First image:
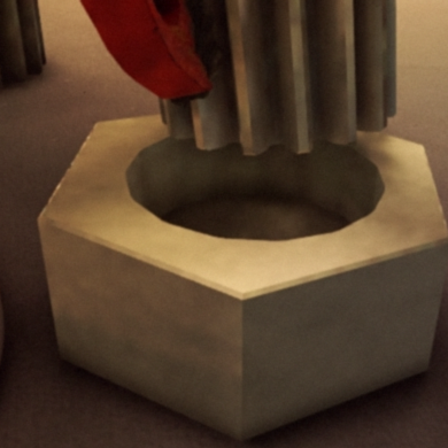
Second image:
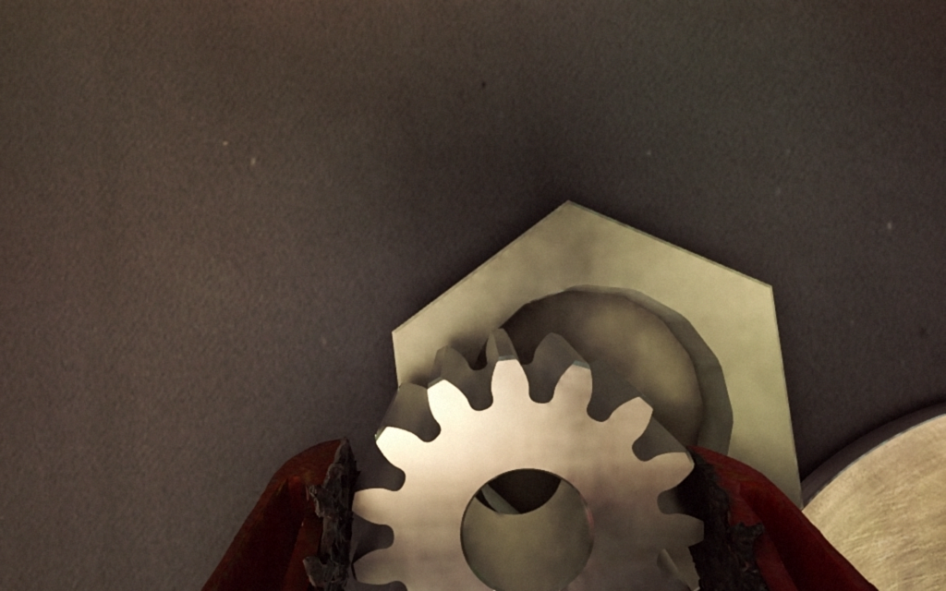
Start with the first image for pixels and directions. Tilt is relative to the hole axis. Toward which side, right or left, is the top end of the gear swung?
left
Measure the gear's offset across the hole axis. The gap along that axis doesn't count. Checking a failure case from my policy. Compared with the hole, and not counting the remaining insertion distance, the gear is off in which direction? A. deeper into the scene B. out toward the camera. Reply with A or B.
A
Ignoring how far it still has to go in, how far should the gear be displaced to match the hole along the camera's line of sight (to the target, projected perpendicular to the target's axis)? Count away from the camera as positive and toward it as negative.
-14.6 mm
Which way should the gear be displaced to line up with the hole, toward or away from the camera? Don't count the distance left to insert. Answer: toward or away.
toward
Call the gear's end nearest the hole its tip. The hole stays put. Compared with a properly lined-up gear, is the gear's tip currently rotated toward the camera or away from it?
The tip is rotated 5° toward the camera.
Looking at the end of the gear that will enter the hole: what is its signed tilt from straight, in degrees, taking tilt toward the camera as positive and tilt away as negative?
5°
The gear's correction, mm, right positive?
-3.7 mm
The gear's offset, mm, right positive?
3.7 mm
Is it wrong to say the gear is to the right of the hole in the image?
No
